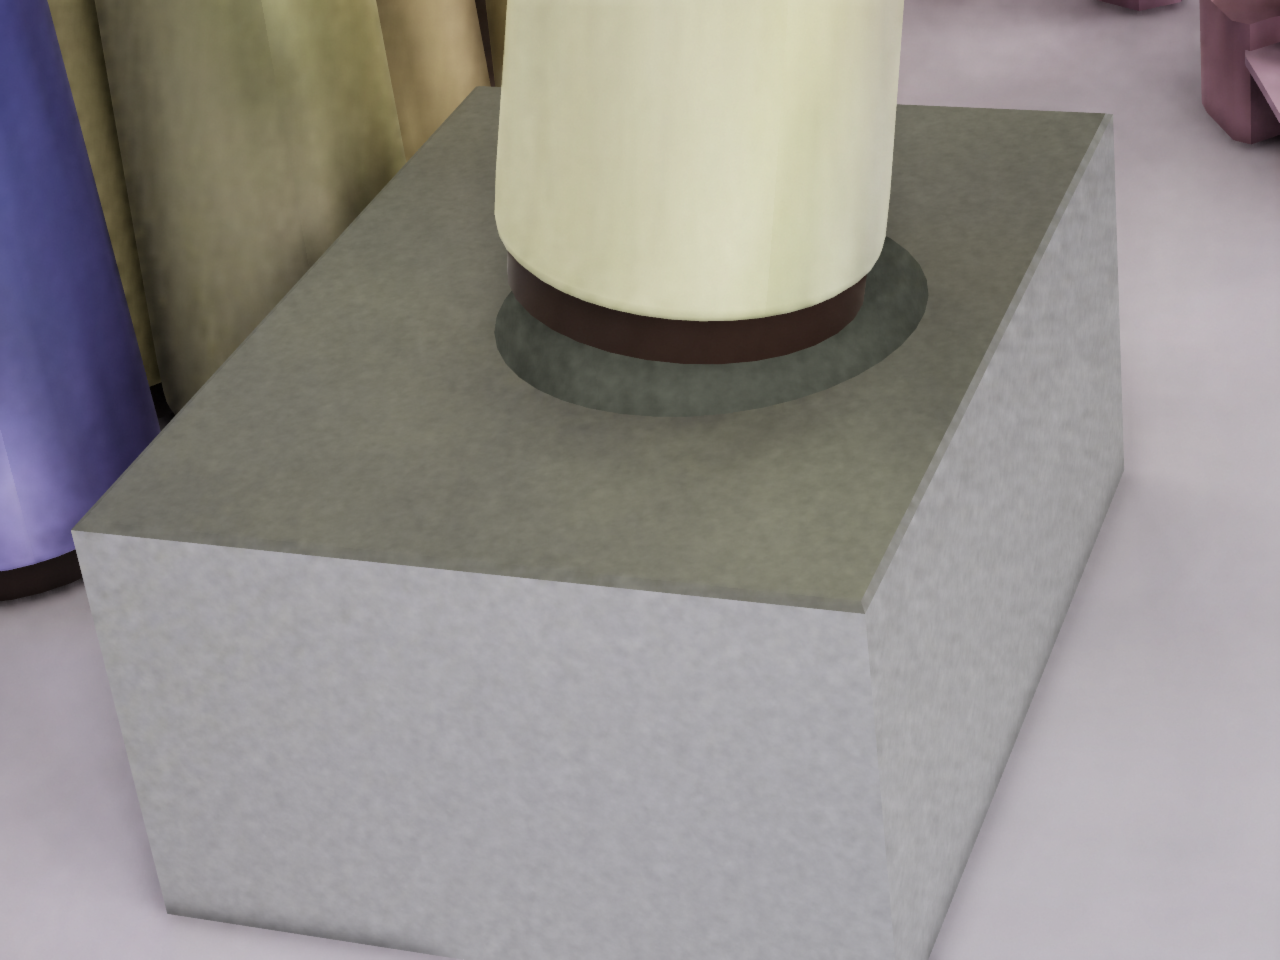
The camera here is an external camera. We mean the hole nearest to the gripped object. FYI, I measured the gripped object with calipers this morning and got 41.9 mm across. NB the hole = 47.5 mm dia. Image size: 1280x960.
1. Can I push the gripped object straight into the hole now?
Not yet. Tilt the gripped object's tail end 9 degrees to the left, pivoting on its leading end. Shift the gripped object 2 mm to the right. Then slide it straight in.

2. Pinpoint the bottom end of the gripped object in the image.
[686, 277]

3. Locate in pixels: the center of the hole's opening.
[710, 306]

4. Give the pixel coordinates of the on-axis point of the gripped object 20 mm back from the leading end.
[697, 107]

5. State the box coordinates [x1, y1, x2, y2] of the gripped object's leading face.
[507, 198, 863, 364]

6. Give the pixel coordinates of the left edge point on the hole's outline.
[494, 331]

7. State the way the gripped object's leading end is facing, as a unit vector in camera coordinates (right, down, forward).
[-0.05, 0.85, 0.52]

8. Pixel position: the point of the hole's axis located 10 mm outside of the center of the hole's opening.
[701, 224]

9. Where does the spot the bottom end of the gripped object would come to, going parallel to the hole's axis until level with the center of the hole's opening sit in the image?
[689, 308]
